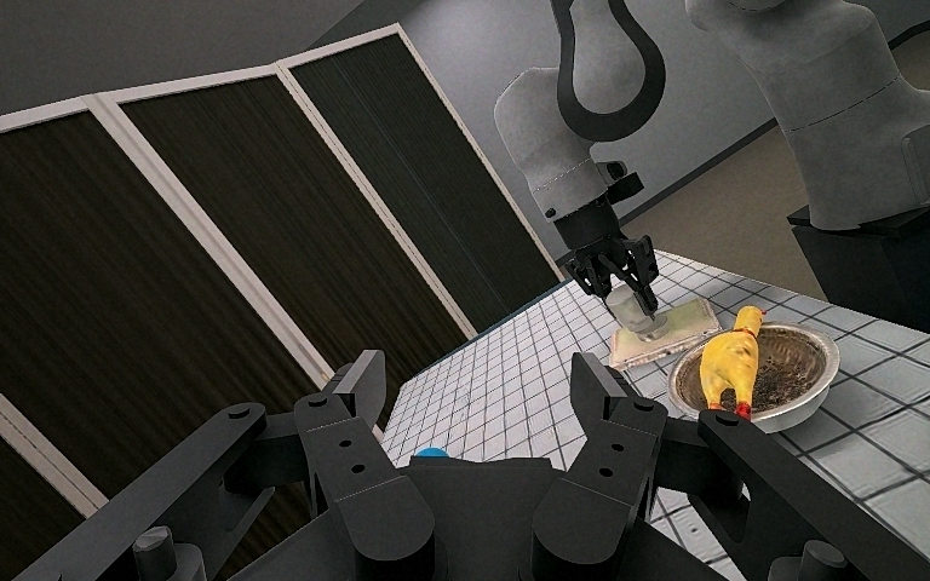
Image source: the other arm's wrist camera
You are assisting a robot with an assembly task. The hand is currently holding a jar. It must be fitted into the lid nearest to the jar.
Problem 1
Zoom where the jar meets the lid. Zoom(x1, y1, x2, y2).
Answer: zoom(560, 220, 690, 350)
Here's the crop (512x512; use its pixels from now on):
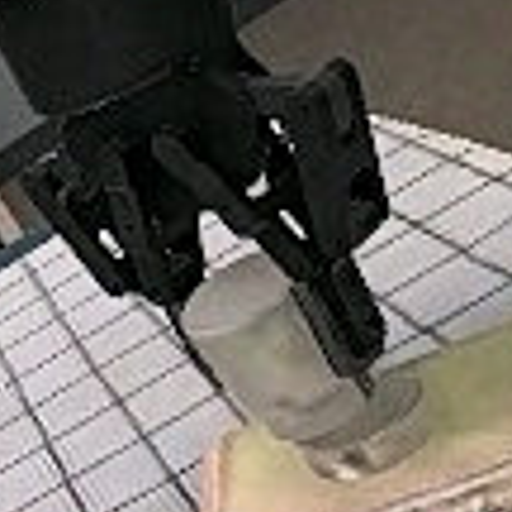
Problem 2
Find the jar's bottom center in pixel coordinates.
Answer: (320, 401)
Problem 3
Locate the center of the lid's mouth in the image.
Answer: (355, 411)
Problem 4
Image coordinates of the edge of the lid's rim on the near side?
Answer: (371, 436)
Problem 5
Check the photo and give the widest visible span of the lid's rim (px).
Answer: 127 px
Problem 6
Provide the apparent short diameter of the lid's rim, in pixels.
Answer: 56 px
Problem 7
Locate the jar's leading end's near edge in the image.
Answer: (336, 428)
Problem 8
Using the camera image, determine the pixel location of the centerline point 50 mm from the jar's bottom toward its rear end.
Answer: (244, 295)
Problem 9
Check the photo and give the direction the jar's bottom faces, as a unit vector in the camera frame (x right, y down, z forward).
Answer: [0.62, 0.76, 0.20]
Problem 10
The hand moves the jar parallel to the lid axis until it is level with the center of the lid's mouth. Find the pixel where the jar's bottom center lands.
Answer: (327, 413)
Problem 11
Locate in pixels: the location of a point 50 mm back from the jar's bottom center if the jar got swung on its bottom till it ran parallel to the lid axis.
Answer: (250, 288)
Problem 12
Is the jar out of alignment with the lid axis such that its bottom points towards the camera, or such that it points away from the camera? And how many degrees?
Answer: Away, 3°
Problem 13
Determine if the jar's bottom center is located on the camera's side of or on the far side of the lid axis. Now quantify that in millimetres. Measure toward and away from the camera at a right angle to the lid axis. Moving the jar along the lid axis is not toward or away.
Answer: Unclear from this view: somewhere between 0.0 mm and 15.0 mm to the far side. I'd look again from closer, or from another side.
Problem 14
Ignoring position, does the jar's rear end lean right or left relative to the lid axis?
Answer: Left
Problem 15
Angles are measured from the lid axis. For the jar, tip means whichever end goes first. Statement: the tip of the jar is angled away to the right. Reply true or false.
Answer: true
